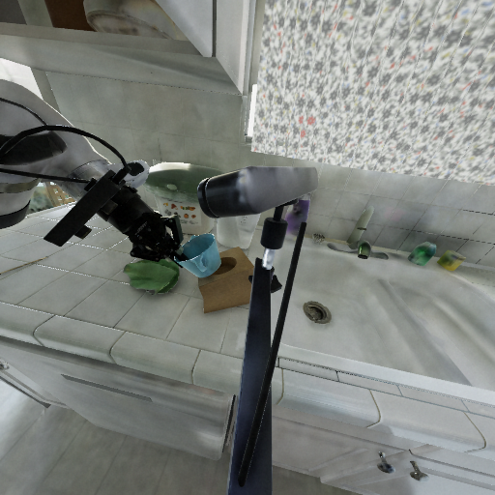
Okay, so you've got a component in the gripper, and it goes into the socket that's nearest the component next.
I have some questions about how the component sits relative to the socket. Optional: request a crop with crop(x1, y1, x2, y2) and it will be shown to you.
crop(150, 200, 260, 310)
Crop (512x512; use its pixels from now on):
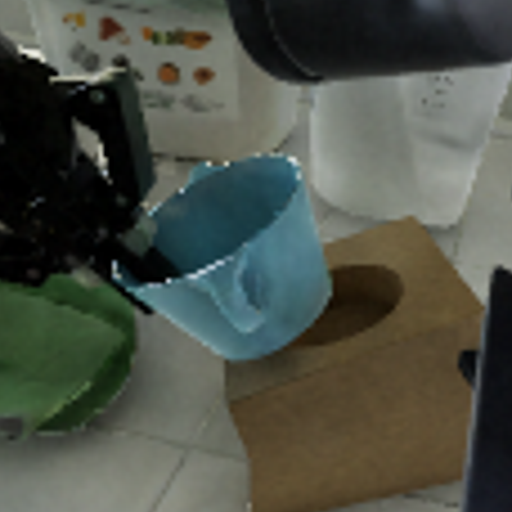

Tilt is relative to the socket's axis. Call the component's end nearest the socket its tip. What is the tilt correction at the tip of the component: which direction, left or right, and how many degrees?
Left, 12°

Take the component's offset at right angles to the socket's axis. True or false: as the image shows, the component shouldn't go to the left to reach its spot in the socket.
True

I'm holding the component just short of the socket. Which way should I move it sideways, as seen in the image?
Right.

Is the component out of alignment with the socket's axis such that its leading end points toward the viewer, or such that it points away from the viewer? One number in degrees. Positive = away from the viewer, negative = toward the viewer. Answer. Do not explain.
6

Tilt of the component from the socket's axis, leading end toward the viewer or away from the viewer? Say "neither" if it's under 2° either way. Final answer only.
Away

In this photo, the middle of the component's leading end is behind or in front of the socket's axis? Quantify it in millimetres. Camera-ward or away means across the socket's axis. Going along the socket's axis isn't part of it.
Hard to tell from this view: somewhere between 20 mm in front and 2 mm behind. I'd look again from closer, or from another side.
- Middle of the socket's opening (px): (330, 303)
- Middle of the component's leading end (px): (273, 311)
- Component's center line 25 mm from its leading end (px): (248, 276)
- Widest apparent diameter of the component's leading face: 134 px
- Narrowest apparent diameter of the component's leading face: 68 px
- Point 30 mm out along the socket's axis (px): (314, 254)
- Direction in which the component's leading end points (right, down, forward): [0.37, 0.76, 0.54]
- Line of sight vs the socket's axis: 62°
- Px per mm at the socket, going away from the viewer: 0.9
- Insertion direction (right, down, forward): [0.21, 0.89, 0.41]

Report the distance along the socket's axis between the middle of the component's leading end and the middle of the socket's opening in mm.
Unclear at this size: about 0 to 31 mm. A closer look would settle it.
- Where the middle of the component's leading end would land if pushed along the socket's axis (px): (279, 327)
